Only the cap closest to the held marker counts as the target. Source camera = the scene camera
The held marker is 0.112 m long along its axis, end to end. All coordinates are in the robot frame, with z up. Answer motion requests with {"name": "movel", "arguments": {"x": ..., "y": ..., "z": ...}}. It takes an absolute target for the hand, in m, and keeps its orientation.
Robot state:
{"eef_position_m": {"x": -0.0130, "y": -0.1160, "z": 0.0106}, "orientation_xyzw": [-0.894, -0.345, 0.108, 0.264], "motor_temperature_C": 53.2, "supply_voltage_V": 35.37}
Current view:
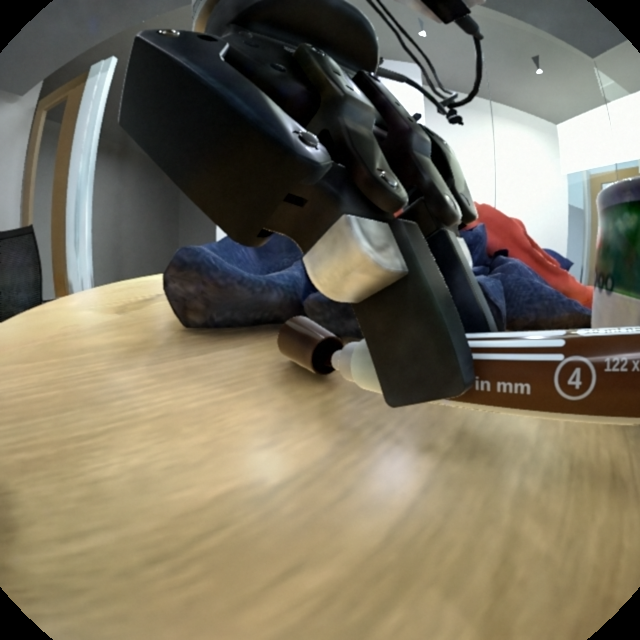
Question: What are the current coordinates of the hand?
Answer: {"x": -0.0130, "y": -0.1160, "z": 0.0106}
